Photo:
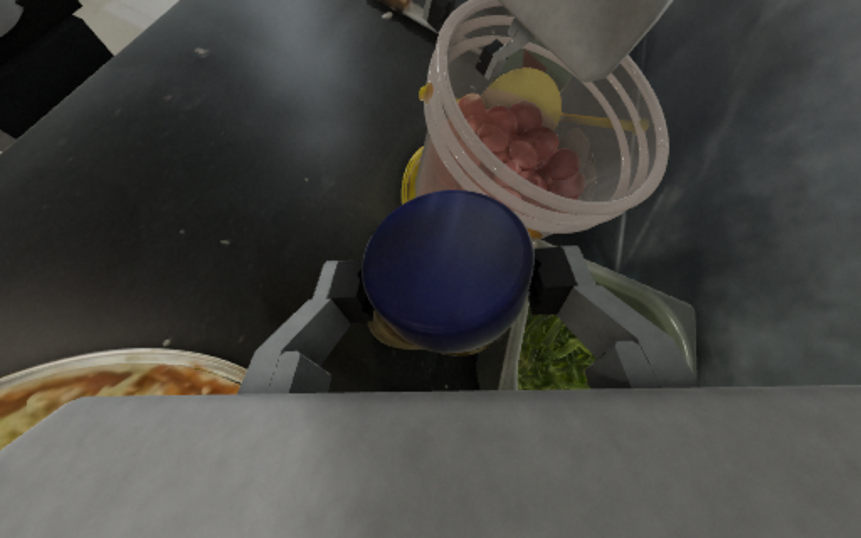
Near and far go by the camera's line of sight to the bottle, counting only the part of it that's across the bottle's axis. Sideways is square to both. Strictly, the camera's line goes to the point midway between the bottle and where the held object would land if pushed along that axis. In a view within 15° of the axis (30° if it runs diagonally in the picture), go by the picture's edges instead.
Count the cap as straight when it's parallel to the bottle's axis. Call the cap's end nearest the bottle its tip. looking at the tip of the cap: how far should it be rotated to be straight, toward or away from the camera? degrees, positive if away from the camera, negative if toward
-15°

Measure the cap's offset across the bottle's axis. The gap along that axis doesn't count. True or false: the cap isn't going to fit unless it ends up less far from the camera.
False

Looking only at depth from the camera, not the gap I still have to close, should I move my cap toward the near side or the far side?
Toward the far side.

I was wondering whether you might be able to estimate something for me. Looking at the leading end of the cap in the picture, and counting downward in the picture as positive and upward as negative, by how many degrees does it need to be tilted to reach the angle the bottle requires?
-25°

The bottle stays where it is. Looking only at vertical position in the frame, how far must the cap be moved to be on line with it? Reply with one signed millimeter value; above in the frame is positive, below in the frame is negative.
-10.5 mm

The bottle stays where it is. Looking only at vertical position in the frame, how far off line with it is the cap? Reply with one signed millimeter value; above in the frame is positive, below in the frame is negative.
+10.5 mm

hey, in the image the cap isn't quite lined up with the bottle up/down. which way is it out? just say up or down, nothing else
up
